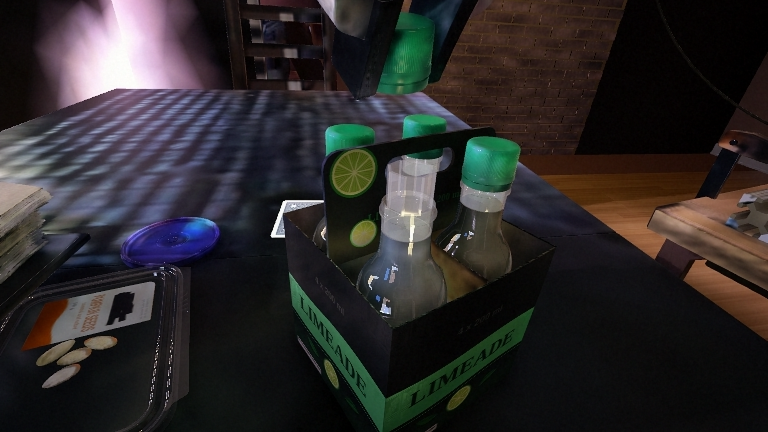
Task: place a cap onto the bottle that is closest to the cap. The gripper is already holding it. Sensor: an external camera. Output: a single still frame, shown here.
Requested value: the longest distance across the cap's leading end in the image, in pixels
67
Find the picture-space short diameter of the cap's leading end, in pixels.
26
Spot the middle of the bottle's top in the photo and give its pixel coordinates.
(411, 168)
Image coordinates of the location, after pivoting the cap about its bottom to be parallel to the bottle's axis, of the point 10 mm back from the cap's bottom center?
(395, 51)
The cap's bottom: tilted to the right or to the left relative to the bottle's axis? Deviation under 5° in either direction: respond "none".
none
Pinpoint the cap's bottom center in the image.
(394, 80)
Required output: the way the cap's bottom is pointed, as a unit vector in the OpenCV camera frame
[-0.04, 0.73, 0.68]
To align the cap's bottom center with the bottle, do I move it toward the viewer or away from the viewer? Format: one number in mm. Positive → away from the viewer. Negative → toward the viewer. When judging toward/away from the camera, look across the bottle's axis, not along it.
-4
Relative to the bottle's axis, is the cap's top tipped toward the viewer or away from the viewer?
Toward
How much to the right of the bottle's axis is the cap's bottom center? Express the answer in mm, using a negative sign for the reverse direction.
-9
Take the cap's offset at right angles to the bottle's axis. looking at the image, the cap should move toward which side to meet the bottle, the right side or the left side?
the right side
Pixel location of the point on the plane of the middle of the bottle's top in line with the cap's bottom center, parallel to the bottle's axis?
(389, 163)
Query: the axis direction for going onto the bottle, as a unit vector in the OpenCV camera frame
[-0.04, 0.87, 0.50]
